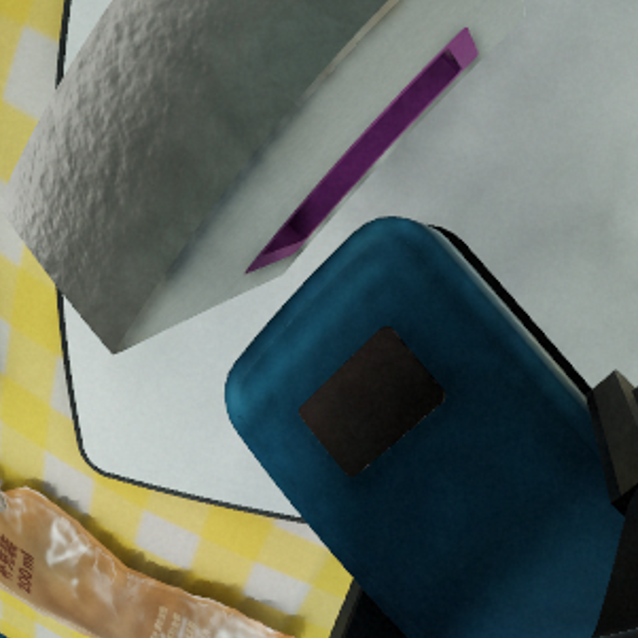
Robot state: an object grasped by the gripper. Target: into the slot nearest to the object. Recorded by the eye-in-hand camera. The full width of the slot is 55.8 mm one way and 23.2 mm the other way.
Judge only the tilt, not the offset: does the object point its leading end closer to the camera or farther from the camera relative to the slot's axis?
farther
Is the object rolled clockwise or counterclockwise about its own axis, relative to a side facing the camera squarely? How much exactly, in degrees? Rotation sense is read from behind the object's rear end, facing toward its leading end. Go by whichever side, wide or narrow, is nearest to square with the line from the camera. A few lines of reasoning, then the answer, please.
Across its leading end, its midline runs from (252, 365) to (391, 217)
Square to the camera, that would run from (230, 365) to (402, 228)
So it's rolled about 25° counterclockwise
Answer: counterclockwise, 25°
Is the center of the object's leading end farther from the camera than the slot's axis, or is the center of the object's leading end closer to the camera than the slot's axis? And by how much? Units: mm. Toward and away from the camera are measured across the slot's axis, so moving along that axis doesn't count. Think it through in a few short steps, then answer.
Leading end at (315, 296), slot at (364, 155)
Gap along the axis ≈ 14.8 mm
Pushed straight in, it lands at (264, 243)
Its miss has a component of 9.3 px closer to the camera
Scale that way ≈ 1.12 px/mm
Offset = 9.3 / 1.12 = 8.3 mm
Answer: closer, 8.3 mm
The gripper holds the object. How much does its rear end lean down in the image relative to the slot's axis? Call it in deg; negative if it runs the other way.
5
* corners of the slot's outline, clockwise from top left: (447, 47), (463, 68), (303, 241), (260, 256)
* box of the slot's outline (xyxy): [260, 47, 463, 256]
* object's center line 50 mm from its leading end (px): (483, 499)
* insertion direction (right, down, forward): [-0.71, -0.70, -0.08]
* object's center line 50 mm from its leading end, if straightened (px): (497, 470)
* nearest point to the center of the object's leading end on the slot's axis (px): (413, 203)
